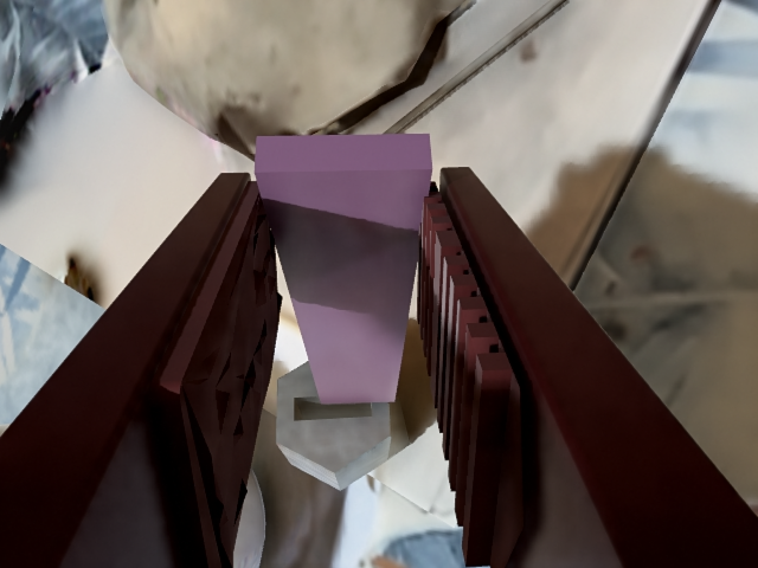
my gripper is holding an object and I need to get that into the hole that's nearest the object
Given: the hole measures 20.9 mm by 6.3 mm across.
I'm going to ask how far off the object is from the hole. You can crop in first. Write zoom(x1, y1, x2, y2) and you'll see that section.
zoom(220, 240, 440, 460)
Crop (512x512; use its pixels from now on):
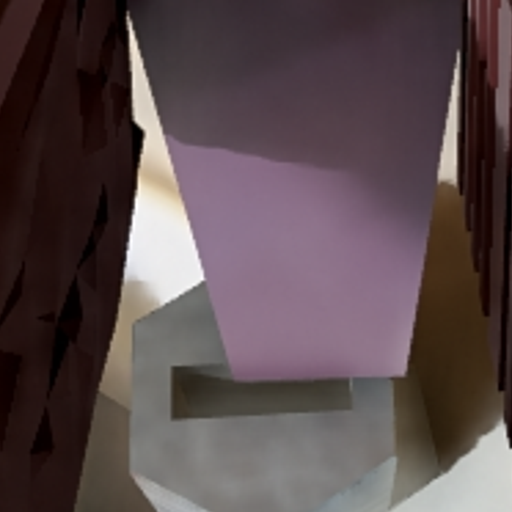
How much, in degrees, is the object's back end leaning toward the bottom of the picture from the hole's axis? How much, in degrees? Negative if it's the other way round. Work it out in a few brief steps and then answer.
Leading end at (319, 356)
50 mm back along its center line: (310, 196)
If it were straight, that would be at (308, 192)
The difference has a component of 4.2 px toward the bottom of the picture
At about 11.26 px/mm, that's 4.2 / 11.26 = 0.4 mm
Its back end leans asin(0.4 / 50) = 0° that way
Answer: 0
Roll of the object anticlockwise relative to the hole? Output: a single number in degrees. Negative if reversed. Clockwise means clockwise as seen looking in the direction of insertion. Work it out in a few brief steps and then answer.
Across its leading end, its midline runs from (234, 359) to (404, 354)
Matched to the hole, that would run from (234, 361) to (404, 352)
So it's rolled about 1° clockwise
Answer: -1
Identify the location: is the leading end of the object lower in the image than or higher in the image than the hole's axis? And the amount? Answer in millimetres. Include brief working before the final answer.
Leading end at (319, 356), hole at (261, 388)
Gap along the axis ≈ 3.0 mm
Pushed straight in, it lands at (319, 363)
Its miss has a component of 24.5 px toward the top of the picture
Scale that way ≈ 8.45 px/mm
Offset = 24.5 / 8.45 = 2.9 mm
Answer: 2.9 mm higher
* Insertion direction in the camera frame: [-0.01, 0.44, 0.90]
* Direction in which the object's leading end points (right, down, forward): [-0.02, 0.43, 0.90]
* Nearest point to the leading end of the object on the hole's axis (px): (260, 381)
